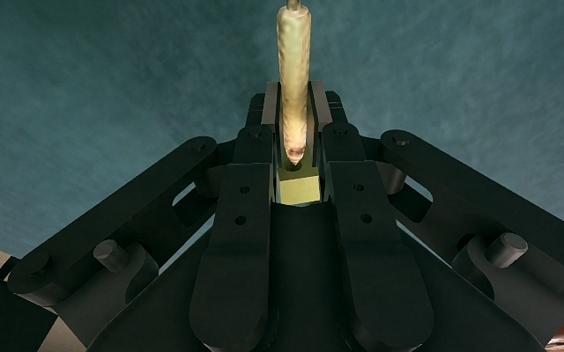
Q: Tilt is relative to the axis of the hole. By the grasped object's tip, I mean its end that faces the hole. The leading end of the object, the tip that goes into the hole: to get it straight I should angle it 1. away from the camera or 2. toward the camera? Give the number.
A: 2
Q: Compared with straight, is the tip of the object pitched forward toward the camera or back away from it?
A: The tip is pitched back away from the camera.
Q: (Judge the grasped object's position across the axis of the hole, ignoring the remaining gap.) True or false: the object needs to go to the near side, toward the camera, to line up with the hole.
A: False
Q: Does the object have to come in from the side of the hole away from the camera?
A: No
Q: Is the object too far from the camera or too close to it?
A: Too close to the camera, by 2.3 mm.
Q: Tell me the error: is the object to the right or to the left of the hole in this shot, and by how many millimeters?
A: To the right, 1.7 millimeters
